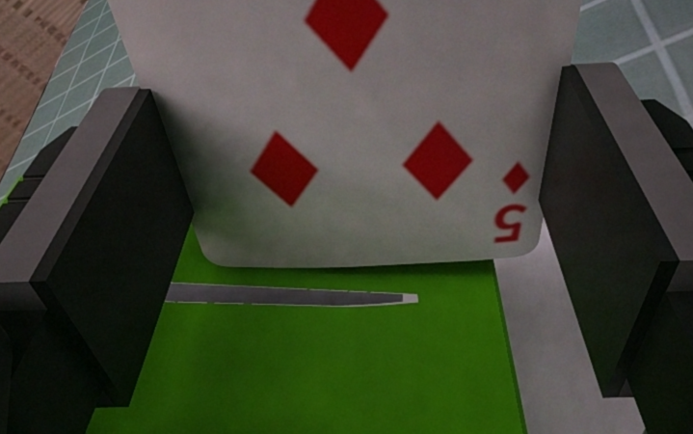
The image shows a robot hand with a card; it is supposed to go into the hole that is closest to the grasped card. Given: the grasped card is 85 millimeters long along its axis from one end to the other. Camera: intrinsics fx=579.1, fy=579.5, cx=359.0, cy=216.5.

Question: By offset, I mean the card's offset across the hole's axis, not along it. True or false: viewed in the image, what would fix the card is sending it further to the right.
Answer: False
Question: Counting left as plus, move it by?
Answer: 23.2 mm
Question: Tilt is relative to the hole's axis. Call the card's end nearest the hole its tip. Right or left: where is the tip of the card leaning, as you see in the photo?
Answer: right
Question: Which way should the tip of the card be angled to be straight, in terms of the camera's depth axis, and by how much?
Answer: Away from the camera, 1.6°
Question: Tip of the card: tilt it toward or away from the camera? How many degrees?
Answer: Away, 1.6°
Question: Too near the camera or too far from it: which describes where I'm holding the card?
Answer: Too far from it.
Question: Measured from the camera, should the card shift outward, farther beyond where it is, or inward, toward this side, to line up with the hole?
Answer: Inward
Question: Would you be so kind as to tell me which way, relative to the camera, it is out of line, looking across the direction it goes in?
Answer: Away from the camera
